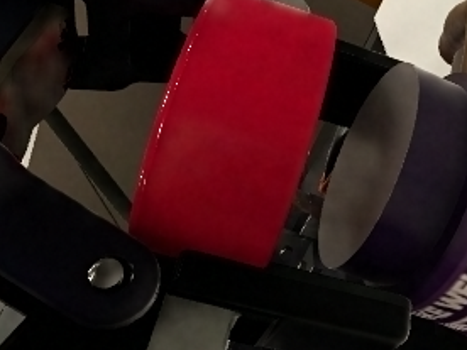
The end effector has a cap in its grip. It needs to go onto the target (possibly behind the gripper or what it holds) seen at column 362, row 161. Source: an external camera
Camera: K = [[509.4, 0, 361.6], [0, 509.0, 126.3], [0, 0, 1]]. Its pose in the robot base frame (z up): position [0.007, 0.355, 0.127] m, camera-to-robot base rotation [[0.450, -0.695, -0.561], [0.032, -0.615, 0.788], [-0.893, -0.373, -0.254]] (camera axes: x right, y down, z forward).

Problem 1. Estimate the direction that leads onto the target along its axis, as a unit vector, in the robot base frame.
[0.00, 0.00, -1.00]
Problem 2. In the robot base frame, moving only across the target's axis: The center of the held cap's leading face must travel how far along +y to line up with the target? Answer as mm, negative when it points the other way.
2
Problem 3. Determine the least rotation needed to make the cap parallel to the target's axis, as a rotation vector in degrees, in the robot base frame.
[-1, 5, 0]
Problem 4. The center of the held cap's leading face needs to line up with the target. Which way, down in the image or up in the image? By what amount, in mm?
up, 3 mm
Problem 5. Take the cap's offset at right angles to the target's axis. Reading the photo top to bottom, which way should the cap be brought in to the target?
Toward the top
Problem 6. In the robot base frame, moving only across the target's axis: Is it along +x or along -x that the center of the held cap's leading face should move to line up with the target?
+x
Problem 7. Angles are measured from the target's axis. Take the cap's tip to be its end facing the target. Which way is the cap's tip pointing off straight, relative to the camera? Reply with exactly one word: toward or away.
toward
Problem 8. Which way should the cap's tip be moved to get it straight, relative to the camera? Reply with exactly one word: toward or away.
away
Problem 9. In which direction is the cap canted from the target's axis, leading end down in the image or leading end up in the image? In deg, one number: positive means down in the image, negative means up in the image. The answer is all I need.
-5
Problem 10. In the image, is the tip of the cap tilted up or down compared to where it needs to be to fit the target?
up
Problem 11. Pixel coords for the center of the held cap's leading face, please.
[290, 151]
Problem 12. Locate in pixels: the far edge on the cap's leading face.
[282, 145]
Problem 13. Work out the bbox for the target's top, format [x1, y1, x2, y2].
[318, 62, 417, 269]
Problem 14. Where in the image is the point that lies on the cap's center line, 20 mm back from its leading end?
[183, 119]
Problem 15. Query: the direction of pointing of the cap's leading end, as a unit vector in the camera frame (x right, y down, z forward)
[0.93, 0.30, 0.21]
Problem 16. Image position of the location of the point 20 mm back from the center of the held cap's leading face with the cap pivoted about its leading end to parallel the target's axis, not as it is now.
[185, 111]
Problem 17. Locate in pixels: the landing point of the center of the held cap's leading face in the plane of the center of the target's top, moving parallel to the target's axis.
[357, 177]
